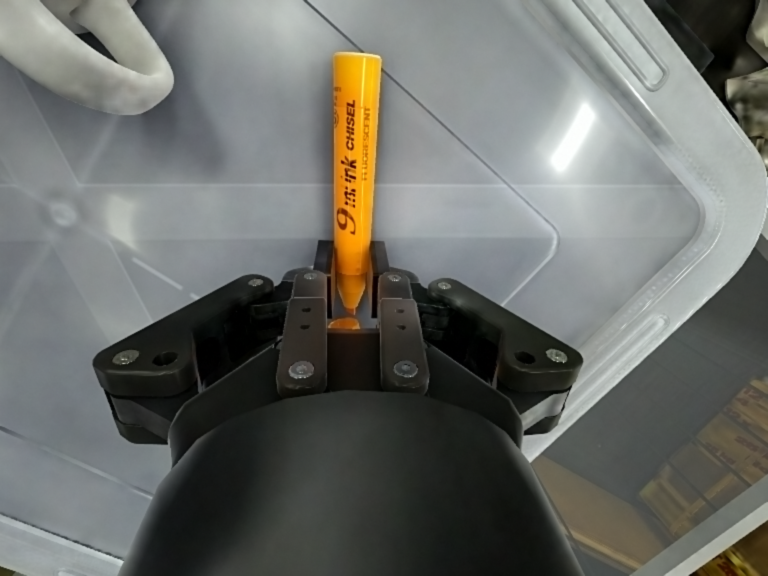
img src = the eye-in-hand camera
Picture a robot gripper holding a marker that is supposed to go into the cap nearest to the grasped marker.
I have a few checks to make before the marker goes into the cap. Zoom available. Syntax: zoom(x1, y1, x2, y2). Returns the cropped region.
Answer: zoom(300, 240, 400, 340)
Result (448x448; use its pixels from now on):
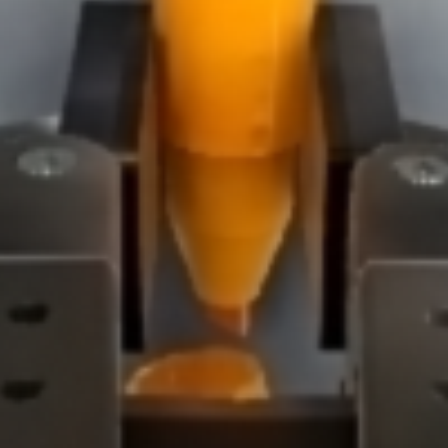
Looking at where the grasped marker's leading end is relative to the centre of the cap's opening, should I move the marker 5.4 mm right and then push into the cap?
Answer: Not yet. That move goes the wrong way. Tilt the marker's back end 11° left and 6° away from the camera, pivoting on its leading end. Shift the marker 5.4 mm left. Then slide it straight in.
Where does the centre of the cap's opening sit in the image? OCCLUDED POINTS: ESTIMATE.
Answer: x=193, y=378
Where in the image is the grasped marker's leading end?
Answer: x=231, y=331
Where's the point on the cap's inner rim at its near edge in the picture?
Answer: x=198, y=405
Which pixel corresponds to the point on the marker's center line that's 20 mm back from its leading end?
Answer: x=235, y=177
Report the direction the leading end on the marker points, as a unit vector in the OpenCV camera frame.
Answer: [-0.06, 0.89, 0.44]
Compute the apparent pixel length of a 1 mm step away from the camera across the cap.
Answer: 3.9
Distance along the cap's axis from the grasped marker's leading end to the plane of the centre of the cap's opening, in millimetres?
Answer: 4.9 mm
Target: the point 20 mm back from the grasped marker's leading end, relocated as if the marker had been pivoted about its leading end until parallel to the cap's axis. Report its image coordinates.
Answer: x=200, y=174
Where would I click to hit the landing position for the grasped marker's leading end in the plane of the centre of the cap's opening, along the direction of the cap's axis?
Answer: x=238, y=368
